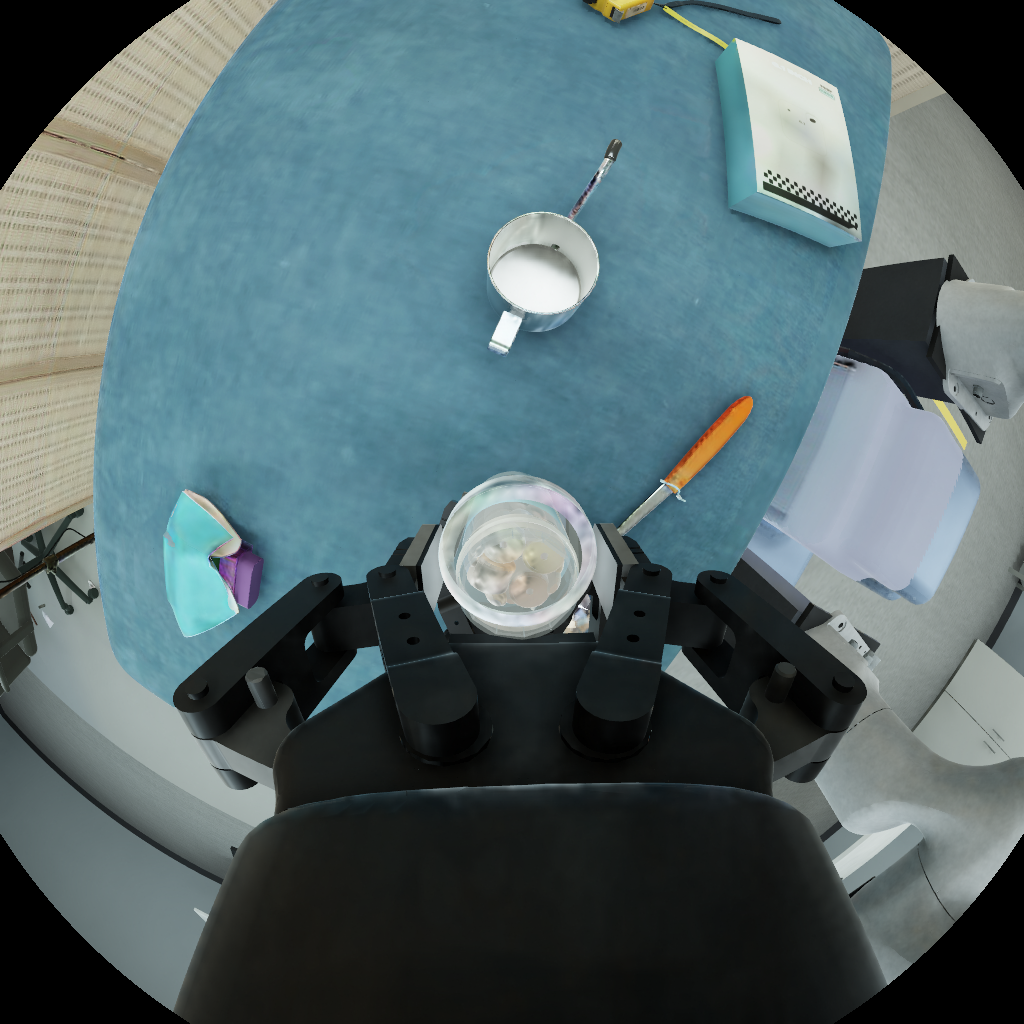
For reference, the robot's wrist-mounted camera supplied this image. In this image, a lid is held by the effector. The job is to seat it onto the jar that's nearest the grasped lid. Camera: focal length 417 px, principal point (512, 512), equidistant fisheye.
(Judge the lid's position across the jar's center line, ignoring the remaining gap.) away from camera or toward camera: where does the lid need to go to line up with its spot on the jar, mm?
away from camera, 24.3 mm

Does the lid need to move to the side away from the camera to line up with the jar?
Yes

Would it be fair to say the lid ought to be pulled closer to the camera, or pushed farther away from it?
pushed
